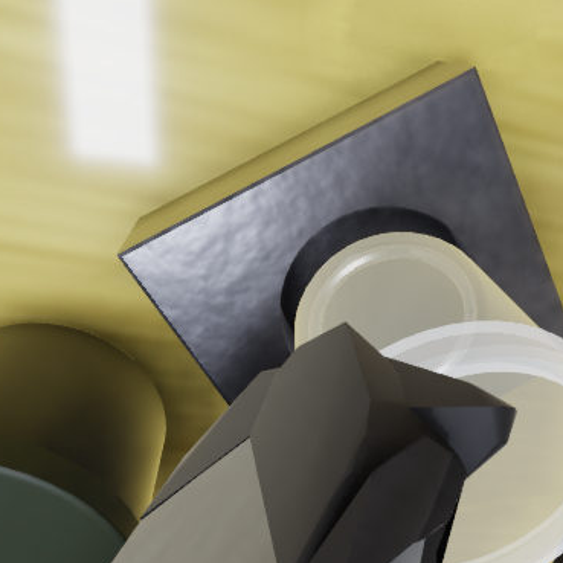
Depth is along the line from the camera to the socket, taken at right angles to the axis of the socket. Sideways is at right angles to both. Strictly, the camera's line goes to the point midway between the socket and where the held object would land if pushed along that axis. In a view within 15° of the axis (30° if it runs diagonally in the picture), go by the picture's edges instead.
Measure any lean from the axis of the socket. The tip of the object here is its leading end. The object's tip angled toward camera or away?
toward
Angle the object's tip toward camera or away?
away
